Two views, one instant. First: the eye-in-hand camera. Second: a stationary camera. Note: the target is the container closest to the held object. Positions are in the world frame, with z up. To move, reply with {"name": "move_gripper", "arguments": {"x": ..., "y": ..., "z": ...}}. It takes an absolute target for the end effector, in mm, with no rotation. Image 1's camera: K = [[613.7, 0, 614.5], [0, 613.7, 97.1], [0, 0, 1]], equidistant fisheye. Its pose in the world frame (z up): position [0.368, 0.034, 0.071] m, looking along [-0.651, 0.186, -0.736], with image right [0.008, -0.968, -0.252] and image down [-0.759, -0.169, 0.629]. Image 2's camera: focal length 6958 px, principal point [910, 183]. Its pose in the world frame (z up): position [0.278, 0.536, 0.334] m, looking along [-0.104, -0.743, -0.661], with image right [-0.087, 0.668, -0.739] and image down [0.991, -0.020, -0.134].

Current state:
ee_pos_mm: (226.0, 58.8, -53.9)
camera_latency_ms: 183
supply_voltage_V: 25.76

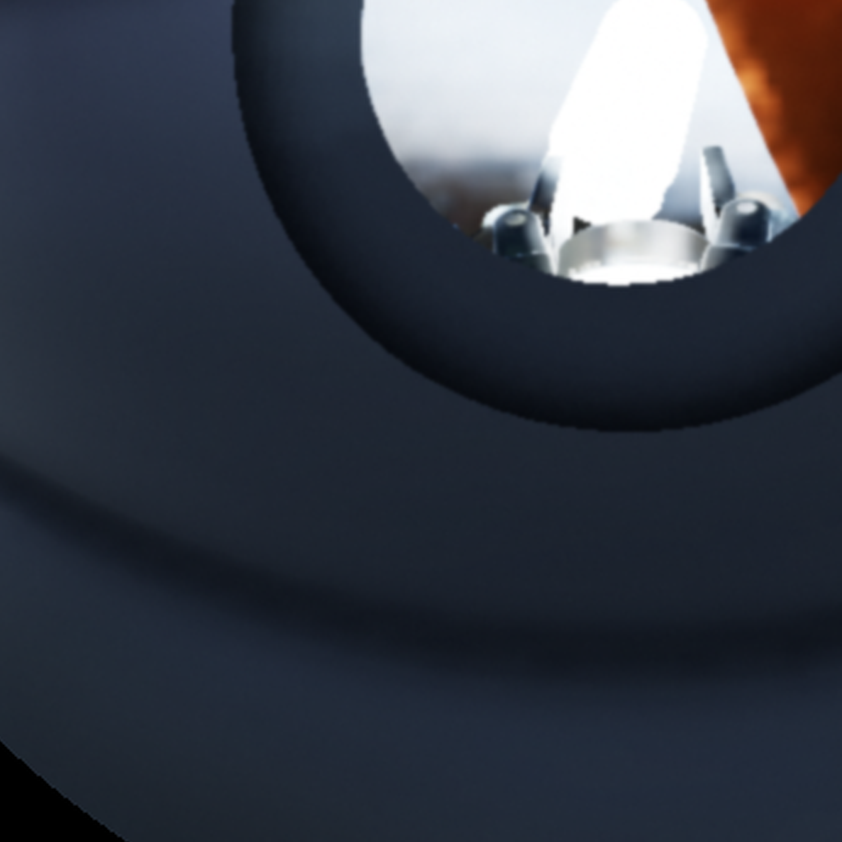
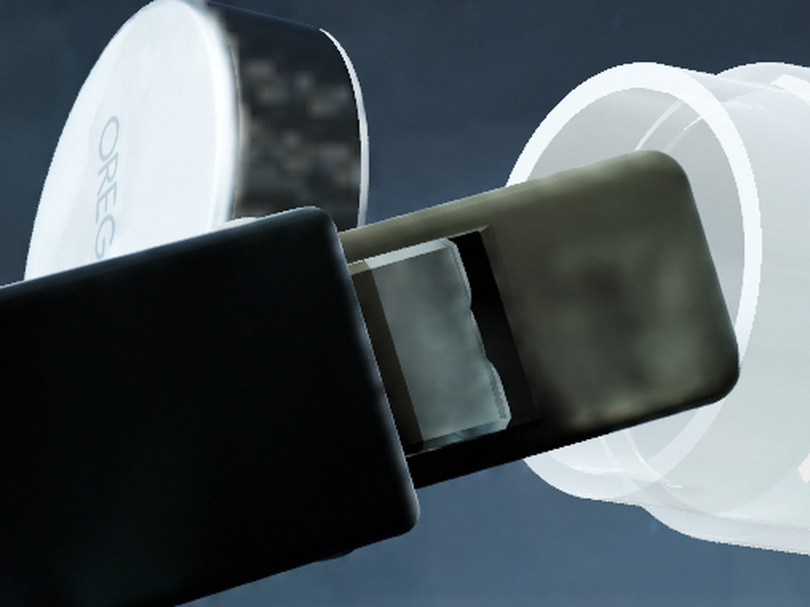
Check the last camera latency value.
183 ms
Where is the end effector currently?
(226.0, 58.8, -53.9)
